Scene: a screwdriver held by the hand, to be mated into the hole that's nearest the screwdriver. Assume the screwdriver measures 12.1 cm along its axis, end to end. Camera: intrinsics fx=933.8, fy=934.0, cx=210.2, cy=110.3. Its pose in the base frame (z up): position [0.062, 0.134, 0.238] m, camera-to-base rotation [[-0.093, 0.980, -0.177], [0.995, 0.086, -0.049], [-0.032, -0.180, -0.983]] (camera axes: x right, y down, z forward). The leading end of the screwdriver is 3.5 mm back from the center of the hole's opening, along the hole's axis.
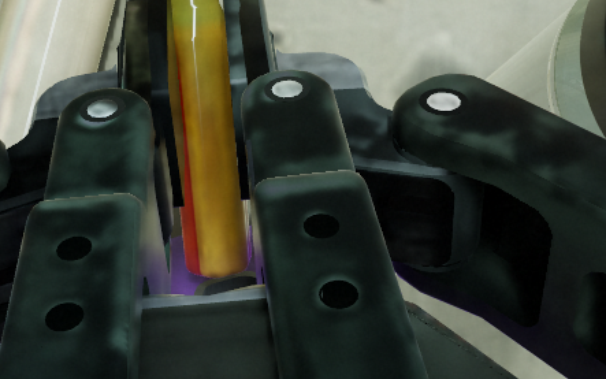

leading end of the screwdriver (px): (219,267)
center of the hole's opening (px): (240,297)
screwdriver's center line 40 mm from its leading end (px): (197,41)
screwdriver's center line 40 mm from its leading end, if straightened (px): (199,47)
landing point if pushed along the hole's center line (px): (221,285)
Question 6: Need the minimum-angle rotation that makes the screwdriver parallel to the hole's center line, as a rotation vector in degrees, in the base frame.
[-2, 7, -1]
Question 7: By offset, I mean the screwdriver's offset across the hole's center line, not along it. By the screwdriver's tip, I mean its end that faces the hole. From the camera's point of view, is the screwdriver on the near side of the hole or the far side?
The far side.
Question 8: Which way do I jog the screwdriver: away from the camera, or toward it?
toward
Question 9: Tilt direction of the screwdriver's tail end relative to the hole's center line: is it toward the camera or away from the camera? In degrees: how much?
away, 7.3 degrees
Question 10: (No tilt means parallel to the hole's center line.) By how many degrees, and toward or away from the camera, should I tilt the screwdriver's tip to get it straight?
7.3 degrees, away from the camera.
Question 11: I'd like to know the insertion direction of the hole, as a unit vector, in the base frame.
[0.85, 0.15, -0.51]
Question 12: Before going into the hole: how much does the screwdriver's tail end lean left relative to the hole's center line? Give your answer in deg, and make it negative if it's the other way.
0.6
